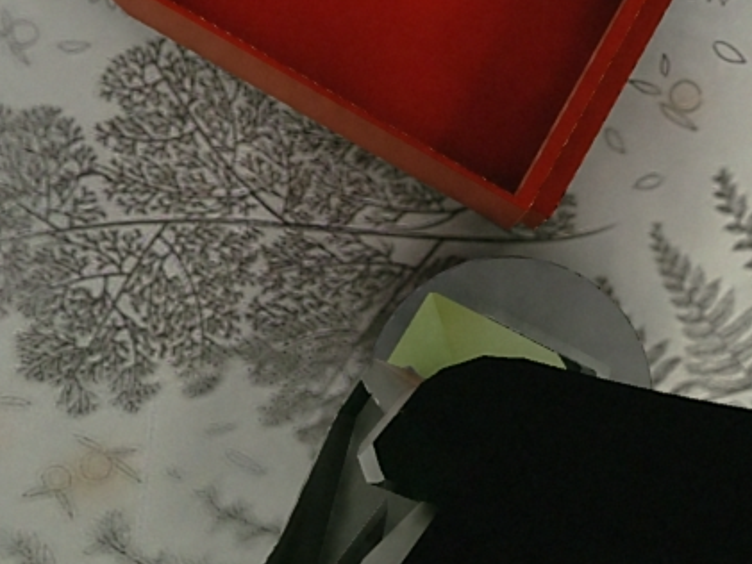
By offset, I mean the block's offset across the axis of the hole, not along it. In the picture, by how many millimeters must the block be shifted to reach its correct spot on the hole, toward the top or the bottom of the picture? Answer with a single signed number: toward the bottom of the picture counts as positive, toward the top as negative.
+6.0 mm

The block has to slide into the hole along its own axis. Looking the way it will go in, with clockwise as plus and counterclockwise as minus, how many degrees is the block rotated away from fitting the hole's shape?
+2°

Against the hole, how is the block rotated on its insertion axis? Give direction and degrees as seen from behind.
Clockwise 2°

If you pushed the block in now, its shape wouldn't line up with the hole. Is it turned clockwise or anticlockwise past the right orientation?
It's turned clockwise past it.

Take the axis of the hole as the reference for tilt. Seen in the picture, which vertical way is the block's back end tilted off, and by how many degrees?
Down, 23°

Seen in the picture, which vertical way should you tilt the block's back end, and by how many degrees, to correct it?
Up, 23°

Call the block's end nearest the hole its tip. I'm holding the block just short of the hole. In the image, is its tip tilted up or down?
Up

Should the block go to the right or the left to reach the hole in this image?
The right
